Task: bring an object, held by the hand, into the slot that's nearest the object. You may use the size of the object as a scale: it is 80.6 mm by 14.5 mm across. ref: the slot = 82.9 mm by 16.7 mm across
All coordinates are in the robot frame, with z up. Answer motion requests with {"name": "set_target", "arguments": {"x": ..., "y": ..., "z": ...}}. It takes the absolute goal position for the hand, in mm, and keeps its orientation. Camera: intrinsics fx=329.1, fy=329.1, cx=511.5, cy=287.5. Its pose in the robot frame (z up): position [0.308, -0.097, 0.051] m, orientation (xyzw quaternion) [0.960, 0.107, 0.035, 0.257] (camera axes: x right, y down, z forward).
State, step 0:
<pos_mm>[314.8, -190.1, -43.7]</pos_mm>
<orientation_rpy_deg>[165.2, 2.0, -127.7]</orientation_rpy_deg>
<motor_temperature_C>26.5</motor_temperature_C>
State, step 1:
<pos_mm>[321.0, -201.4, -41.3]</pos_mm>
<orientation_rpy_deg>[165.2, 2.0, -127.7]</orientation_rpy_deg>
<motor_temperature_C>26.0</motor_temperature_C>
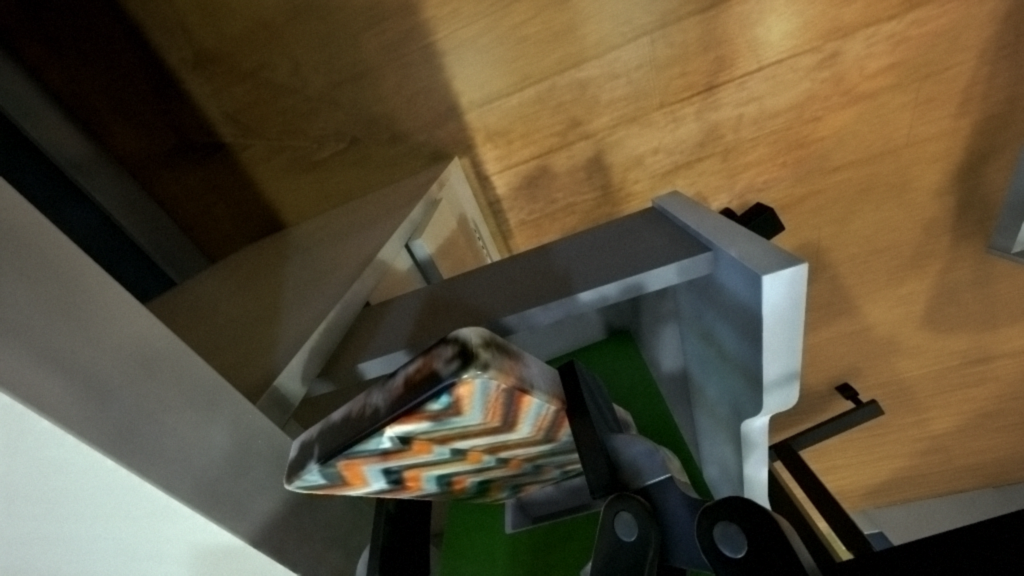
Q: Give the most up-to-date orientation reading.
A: [165.2, 2.0, -127.7]

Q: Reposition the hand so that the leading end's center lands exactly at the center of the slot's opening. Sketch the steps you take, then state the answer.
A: Now at [321.0, -201.4, -41.3]
Move by [17.8, -22.3, 1.3]
x: 321.0 + 17.8 = 338.8
y: -201.4 - 22.3 = -223.7
z: -41.3 + 1.3 = -40.0
=> {"name": "set_target", "arguments": {"x": 338.8, "y": -223.7, "z": -40.0}}

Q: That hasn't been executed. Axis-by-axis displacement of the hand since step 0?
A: [6.2, -11.3, 2.4]
